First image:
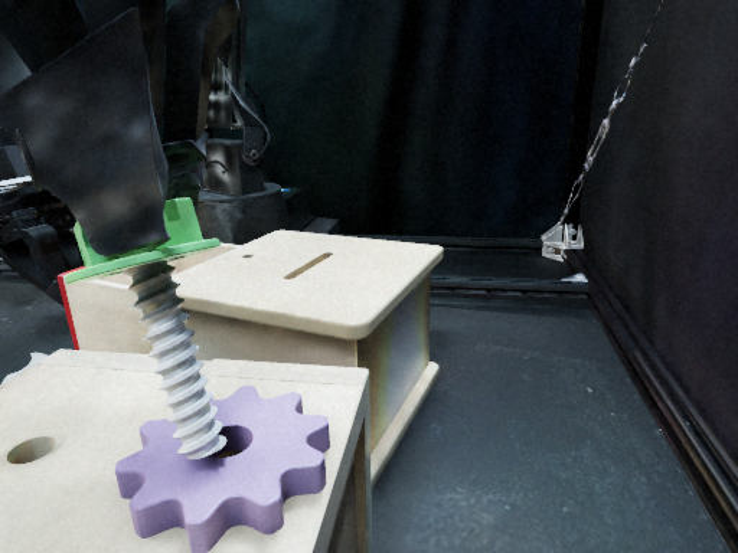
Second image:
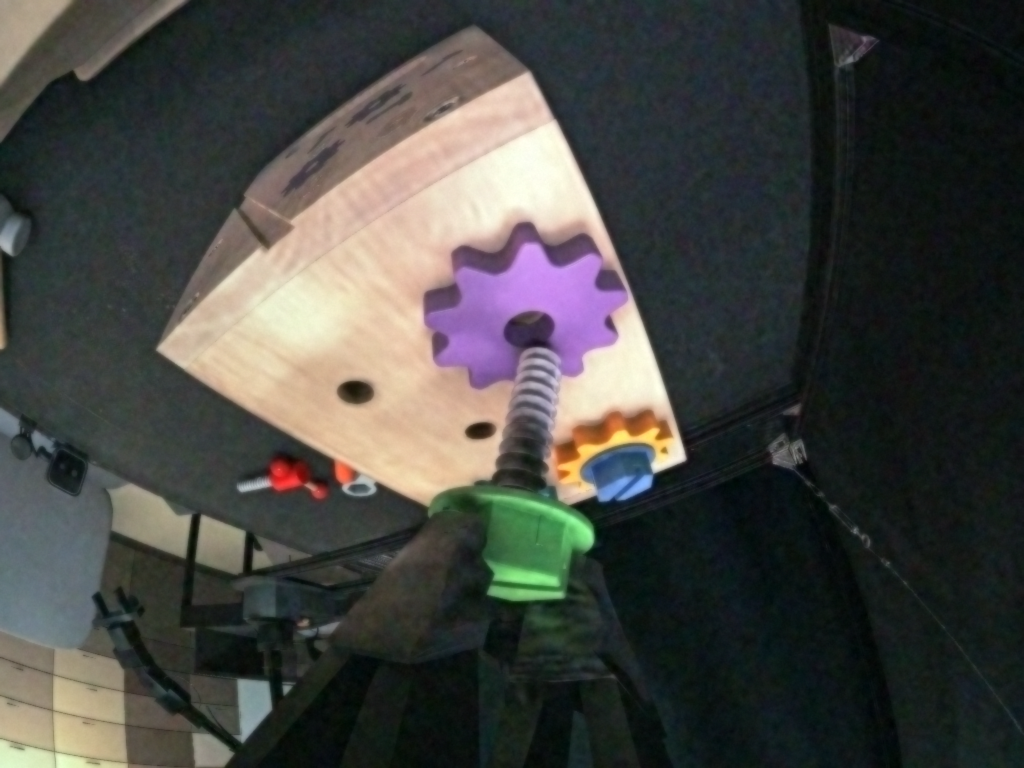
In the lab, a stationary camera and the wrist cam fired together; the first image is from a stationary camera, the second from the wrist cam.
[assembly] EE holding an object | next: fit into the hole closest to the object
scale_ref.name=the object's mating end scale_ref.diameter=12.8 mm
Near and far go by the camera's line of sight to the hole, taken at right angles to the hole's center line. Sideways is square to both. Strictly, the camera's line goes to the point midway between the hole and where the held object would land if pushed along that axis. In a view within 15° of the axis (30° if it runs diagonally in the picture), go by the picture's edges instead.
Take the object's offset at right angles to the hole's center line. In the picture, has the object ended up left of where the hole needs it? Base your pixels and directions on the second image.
No
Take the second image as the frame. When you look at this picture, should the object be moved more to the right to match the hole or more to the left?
left
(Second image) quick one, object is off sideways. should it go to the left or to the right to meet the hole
to the left
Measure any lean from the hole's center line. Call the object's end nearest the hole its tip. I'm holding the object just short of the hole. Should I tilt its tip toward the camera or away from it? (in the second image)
Toward the camera.
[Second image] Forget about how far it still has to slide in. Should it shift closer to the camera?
Yes
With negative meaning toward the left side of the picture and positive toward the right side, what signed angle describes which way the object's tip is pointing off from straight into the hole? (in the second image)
+18°
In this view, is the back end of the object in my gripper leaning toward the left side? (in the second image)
Yes
